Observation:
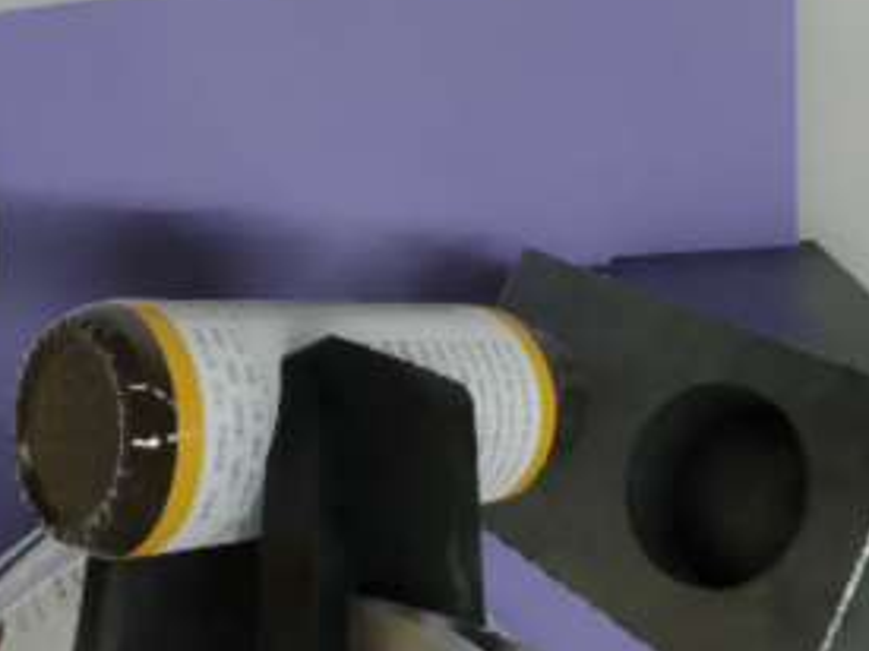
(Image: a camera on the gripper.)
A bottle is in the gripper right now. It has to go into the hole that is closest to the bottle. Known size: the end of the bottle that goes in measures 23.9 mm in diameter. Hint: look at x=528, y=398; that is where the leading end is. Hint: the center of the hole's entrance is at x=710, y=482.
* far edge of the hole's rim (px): x=631, y=448
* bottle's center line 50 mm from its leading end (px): x=233, y=418
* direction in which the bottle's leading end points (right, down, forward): [0.76, 0.10, 0.65]
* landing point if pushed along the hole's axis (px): x=628, y=441
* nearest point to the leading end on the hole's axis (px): x=607, y=438
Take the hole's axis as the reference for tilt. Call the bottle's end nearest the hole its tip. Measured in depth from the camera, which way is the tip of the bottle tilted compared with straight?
Away from the camera
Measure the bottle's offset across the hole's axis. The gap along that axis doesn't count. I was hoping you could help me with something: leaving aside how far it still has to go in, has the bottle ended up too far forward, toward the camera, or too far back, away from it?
back
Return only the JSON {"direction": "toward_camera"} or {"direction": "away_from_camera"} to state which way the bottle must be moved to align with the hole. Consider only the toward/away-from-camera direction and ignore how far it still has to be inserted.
{"direction": "toward_camera"}
